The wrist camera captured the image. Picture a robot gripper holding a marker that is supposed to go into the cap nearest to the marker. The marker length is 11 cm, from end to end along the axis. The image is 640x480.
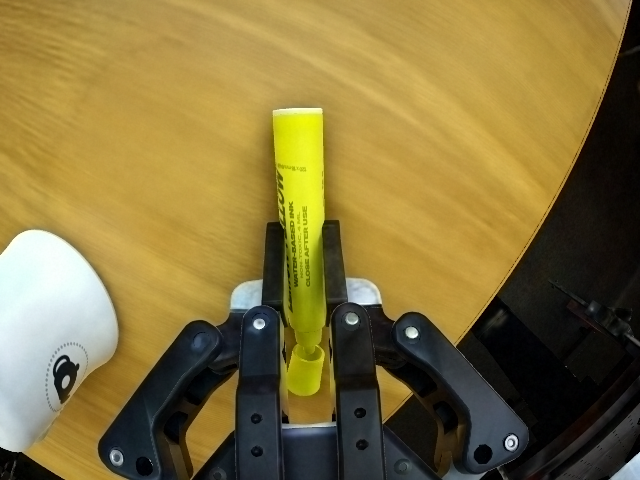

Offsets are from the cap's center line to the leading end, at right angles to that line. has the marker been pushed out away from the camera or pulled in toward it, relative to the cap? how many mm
pulled in toward the camera, 1.7 mm

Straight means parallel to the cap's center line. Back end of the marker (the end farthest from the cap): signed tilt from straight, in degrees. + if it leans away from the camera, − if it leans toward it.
-2°

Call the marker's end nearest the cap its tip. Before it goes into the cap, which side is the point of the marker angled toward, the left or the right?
It's angled toward the right.

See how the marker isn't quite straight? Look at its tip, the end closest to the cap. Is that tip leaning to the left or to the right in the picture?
Right

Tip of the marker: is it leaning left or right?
Right.
